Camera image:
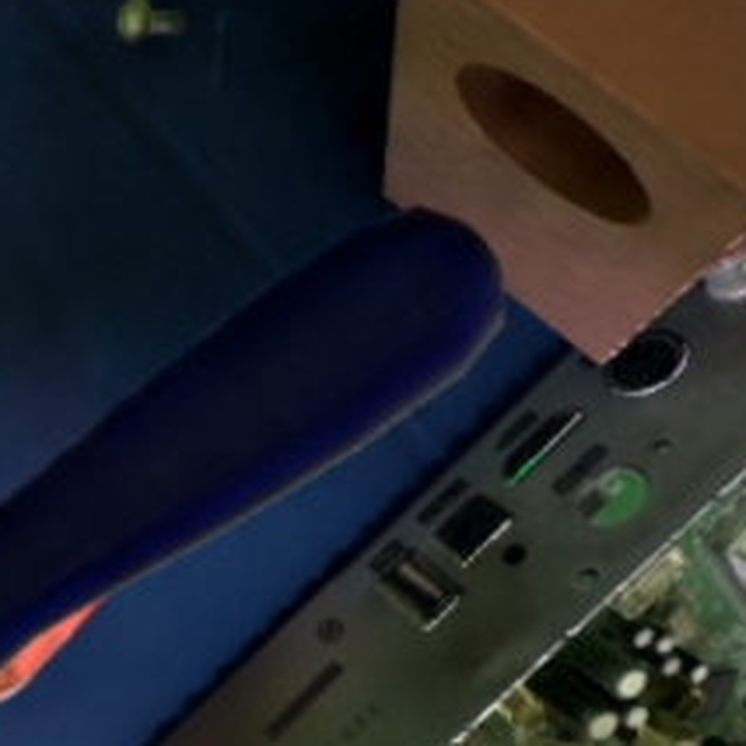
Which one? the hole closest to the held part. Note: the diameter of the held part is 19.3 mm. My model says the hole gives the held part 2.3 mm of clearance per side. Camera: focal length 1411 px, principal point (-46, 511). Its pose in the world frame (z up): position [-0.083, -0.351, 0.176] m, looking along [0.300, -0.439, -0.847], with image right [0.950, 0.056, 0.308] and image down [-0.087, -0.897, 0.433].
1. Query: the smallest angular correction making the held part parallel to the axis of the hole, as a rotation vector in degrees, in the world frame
[-6, 5, 11]
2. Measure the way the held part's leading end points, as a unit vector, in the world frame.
[0.77, 0.63, 0.13]
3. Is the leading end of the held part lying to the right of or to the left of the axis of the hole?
Right
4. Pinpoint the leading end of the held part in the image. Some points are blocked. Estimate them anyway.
(480, 249)
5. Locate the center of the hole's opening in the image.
(550, 146)
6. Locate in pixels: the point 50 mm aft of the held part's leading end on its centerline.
(77, 530)
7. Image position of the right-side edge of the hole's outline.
(646, 222)
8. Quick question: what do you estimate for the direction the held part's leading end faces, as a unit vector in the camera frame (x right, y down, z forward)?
[0.81, -0.57, -0.15]
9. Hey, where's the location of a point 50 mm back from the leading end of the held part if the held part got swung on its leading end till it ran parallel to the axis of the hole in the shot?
(149, 610)
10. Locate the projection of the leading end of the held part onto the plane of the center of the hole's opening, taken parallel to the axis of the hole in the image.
(564, 158)
